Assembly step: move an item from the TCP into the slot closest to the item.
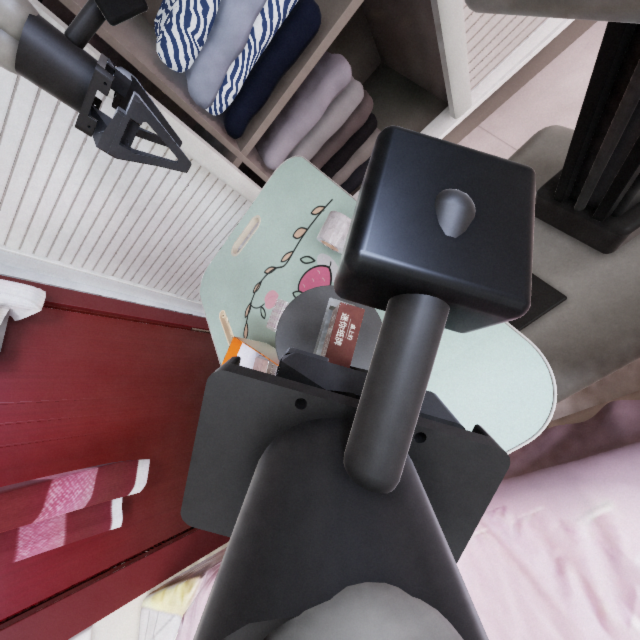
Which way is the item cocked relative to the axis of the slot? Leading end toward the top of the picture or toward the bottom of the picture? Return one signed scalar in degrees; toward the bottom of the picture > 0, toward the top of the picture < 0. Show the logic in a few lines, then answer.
Leading end at (334, 346)
30 mm back along its center line: (339, 346)
If it were straight, that would be at (340, 345)
The difference has a component of 0.9 px toward the bottom of the picture
At about 1.34 px/mm, that's 0.9 / 1.34 = 0.7 mm
Its rear end leans asin(0.7 / 30) = 1° that way, so its leading end points toward the top of the picture
Answer: -1
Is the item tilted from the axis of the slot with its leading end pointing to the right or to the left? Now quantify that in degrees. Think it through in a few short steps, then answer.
Leading end at (334, 346)
30 mm back along its center line: (339, 346)
If it were straight, that would be at (340, 345)
The difference has a component of 1.1 px to the left
At about 1.31 px/mm, that's 1.1 / 1.31 = 0.8 mm
Its rear end leans asin(0.8 / 30) = 2° that way, so its leading end points to the right
Answer: right, 2 degrees
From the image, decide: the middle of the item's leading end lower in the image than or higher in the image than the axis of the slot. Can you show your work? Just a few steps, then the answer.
Leading end at (334, 346), slot at (331, 339)
Gap along the axis ≈ 22.9 mm
Pushed straight in, it lands at (330, 346)
Its miss has a component of 7.1 px toward the bottom of the picture
Scale that way ≈ 1.03 px/mm
Offset = 7.1 / 1.03 = 6.9 mm
Answer: lower
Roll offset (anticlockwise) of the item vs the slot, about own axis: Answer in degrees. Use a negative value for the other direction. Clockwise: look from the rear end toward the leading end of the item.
1
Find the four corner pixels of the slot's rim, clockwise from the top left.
(330, 305), (351, 311), (333, 375), (311, 368)
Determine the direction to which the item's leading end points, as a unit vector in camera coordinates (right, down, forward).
[-0.07, 0.10, 0.99]
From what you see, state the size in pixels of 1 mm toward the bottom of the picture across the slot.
1.0
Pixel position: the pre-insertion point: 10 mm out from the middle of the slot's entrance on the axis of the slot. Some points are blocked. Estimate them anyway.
(333, 339)
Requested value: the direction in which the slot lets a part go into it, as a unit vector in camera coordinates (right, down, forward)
[-0.10, 0.12, 0.99]
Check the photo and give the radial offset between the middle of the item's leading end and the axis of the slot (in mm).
7.0 mm
